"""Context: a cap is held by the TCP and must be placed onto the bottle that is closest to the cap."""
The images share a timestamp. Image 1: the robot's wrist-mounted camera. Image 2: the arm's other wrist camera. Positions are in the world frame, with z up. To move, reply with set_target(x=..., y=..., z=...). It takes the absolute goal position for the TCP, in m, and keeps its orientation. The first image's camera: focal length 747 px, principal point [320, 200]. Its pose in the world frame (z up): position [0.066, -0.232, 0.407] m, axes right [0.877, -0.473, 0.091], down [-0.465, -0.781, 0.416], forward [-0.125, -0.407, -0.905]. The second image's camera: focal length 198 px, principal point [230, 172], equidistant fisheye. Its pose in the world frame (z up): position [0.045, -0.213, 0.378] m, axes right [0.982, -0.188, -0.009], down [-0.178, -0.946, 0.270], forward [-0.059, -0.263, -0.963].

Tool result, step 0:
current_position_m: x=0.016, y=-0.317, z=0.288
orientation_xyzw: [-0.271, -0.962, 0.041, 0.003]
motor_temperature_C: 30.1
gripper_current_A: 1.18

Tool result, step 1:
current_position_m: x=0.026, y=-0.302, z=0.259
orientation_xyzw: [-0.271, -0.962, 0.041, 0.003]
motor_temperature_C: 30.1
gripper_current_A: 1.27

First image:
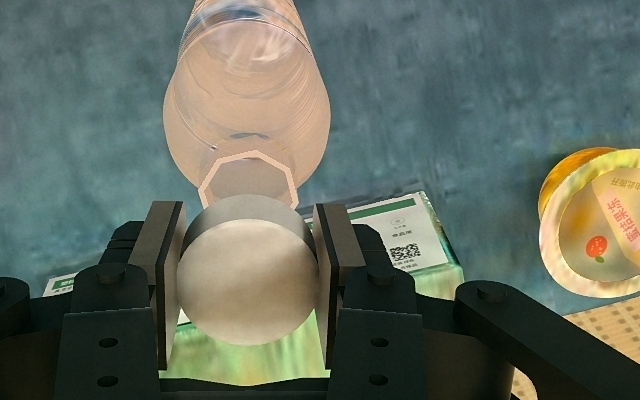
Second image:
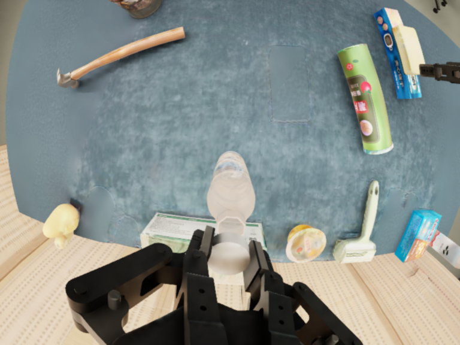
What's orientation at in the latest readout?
[-0.271, -0.962, 0.041, 0.003]

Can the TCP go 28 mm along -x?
set_target(x=-0.002, y=-0.302, z=0.259)

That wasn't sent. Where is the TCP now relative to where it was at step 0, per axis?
x=0.010, y=0.015, z=-0.029
